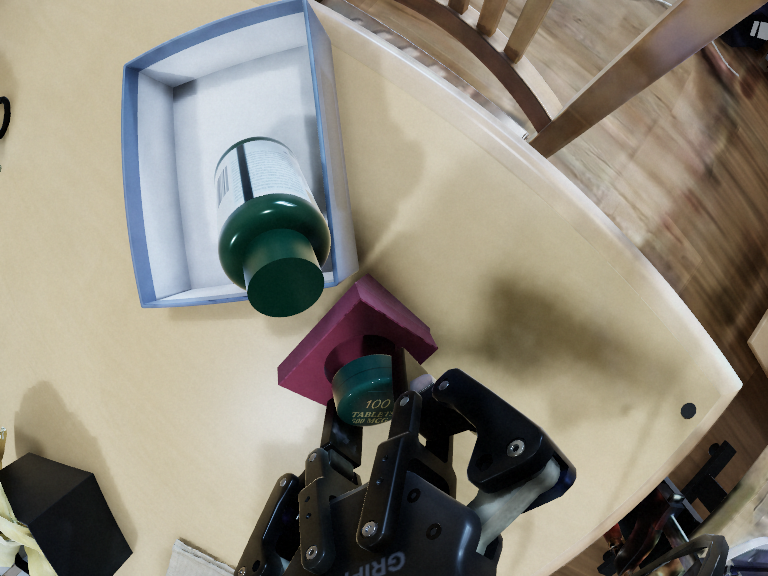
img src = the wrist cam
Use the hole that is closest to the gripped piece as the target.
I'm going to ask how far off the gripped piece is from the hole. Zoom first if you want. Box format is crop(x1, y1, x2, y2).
crop(310, 290, 450, 430)
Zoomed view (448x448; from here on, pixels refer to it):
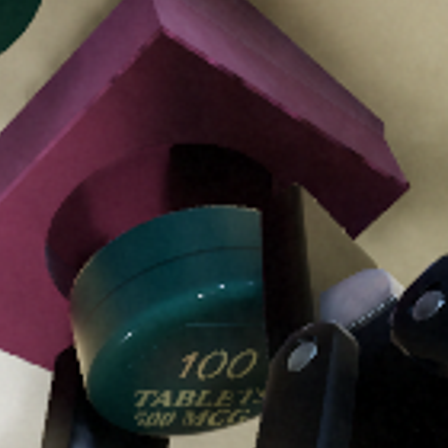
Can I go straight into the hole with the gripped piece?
Not yet. Swing the gripped piece's rear end 8° closer to the camera, pivoting on its leading end. Then slide it straight in.
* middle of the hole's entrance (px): (169, 240)
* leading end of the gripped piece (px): (186, 284)
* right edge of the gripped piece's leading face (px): (302, 248)
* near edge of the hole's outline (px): (141, 149)
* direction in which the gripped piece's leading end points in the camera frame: [-0.28, -0.62, 0.74]
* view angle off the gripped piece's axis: 54°
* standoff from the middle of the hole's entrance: 11.2 mm
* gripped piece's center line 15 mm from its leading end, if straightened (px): (207, 351)
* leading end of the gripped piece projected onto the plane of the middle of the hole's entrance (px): (172, 238)
